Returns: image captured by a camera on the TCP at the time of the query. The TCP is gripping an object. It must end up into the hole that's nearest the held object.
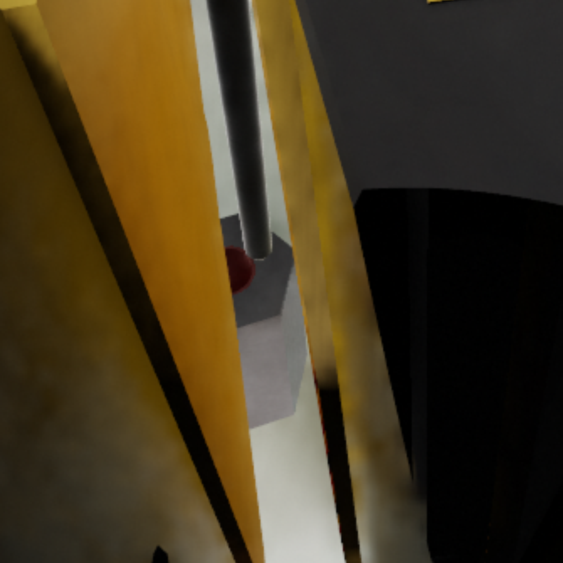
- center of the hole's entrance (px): (227,270)
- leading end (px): (259,252)
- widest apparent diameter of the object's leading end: 28 px
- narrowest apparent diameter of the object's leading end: 23 px
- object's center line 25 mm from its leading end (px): (245,144)
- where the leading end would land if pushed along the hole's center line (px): (267,303)
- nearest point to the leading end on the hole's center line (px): (216,218)
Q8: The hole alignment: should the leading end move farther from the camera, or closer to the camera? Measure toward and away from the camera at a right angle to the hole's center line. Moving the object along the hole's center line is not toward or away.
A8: farther
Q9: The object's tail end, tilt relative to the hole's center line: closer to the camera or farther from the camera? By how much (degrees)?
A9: 5° farther
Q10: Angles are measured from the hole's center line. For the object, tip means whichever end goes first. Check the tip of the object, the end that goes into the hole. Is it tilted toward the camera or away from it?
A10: Toward the camera
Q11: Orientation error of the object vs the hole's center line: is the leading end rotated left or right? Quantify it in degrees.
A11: 1° left
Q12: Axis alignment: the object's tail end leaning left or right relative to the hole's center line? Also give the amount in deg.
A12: 1° right
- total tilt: 5°
